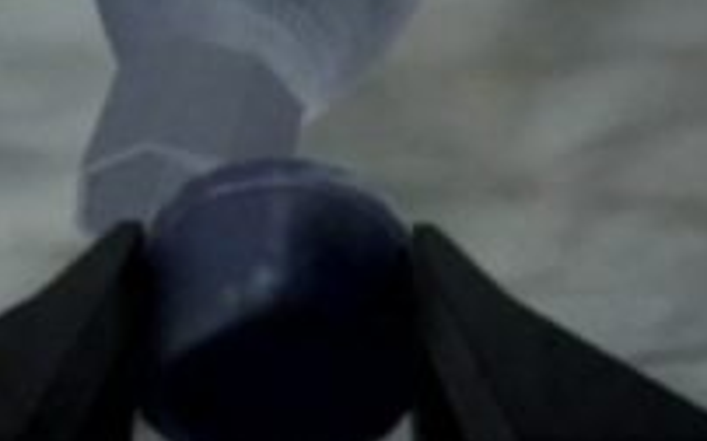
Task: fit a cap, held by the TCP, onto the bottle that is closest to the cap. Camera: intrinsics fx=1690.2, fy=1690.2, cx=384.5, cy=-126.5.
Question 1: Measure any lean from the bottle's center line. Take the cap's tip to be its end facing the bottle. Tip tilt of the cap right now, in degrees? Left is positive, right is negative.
+9°
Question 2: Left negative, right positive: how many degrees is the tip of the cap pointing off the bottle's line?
-9°
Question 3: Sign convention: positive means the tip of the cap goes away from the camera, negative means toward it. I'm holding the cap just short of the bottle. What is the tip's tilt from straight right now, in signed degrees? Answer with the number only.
3
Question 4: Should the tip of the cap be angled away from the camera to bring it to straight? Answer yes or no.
no
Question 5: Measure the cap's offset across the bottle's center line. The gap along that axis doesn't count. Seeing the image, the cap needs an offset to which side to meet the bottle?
The left
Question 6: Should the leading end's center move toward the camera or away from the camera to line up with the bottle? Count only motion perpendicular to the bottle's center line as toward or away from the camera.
Away
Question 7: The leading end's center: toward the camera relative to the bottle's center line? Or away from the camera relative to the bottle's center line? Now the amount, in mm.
Toward, 12.7 mm
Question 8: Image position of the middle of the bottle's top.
[174, 219]
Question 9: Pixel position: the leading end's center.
[278, 242]
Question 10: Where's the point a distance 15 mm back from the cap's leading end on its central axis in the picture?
[275, 337]
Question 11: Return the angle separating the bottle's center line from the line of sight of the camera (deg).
50°
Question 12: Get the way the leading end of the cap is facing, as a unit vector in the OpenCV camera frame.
[-0.03, -0.58, 0.81]
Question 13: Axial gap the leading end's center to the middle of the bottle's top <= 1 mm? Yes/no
No
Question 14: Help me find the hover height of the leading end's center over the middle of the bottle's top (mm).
9.9 mm
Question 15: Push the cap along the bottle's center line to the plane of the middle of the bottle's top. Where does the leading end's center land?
[292, 185]
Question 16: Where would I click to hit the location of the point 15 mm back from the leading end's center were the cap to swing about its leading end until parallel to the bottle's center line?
[255, 337]
